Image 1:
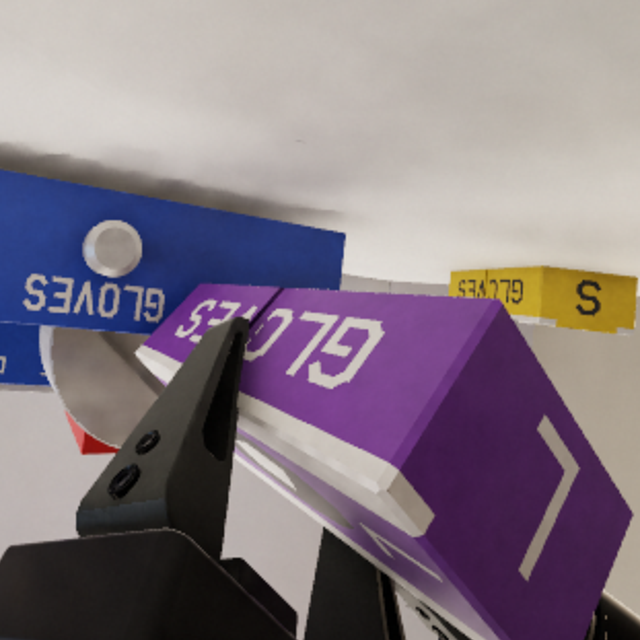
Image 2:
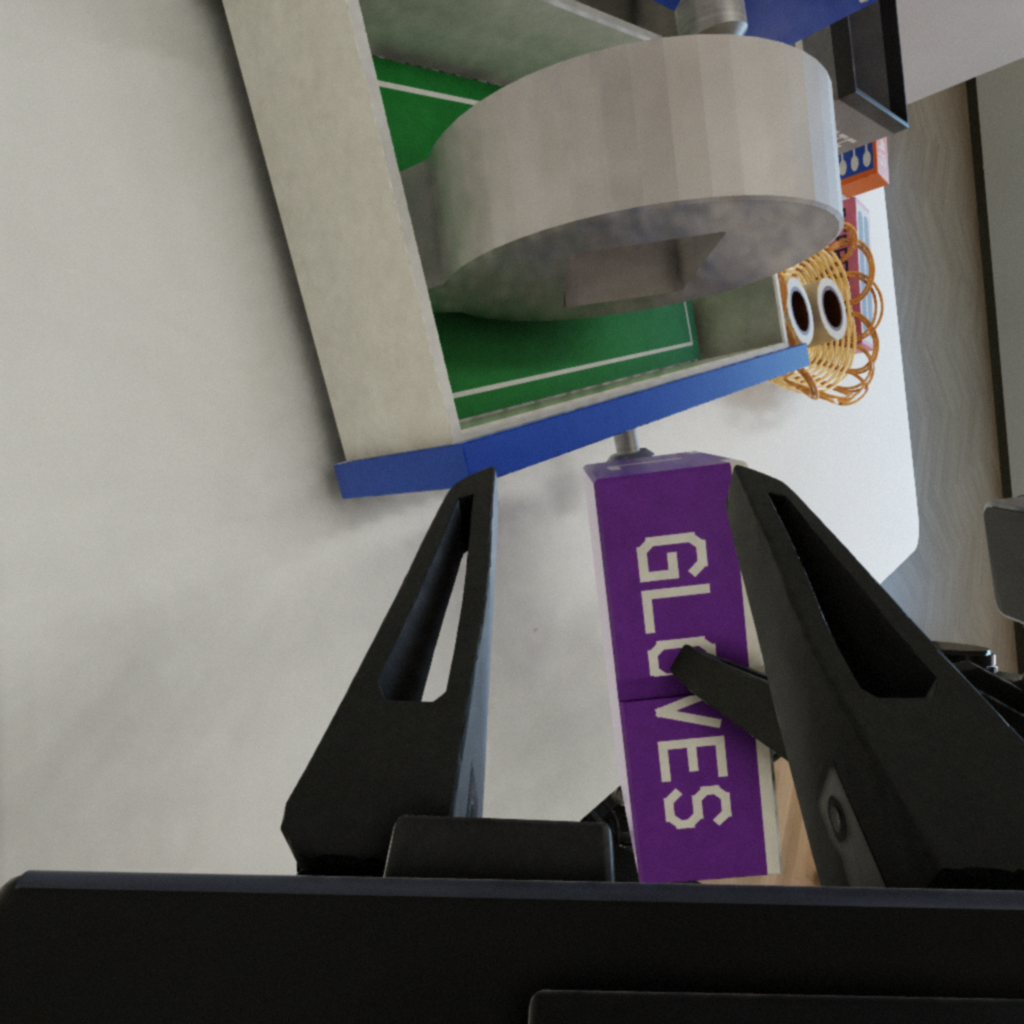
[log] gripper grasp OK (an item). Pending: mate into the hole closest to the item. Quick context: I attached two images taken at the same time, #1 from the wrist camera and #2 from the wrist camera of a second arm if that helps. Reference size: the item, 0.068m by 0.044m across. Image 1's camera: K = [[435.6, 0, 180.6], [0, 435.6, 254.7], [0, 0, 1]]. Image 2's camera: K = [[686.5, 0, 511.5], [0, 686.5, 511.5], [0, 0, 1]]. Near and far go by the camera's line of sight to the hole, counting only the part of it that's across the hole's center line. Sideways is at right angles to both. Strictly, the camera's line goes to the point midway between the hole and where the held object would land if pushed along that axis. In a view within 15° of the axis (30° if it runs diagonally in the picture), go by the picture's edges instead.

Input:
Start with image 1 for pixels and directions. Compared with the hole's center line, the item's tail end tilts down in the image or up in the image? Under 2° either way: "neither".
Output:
neither

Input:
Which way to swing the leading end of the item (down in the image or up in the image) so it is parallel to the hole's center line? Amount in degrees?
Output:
Up, 1°

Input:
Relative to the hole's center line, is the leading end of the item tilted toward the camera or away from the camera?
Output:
Away

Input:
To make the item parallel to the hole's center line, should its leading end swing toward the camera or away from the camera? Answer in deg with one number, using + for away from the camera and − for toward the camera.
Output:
-3

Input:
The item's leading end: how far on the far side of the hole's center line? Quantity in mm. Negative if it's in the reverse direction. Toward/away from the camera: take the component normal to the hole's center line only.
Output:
1.1
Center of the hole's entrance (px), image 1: (160, 342)
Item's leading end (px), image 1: (215, 368)
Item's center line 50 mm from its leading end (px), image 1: (281, 396)
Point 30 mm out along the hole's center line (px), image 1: (182, 352)
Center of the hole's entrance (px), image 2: (632, 275)
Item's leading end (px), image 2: (652, 463)
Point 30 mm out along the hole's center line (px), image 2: (642, 367)
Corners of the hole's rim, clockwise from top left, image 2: (566, 254), (727, 231), (681, 291), (563, 307)
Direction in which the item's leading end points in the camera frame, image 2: [-0.13, -0.98, -0.12]
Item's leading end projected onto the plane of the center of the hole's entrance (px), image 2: (631, 274)
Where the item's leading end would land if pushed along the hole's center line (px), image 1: (162, 343)
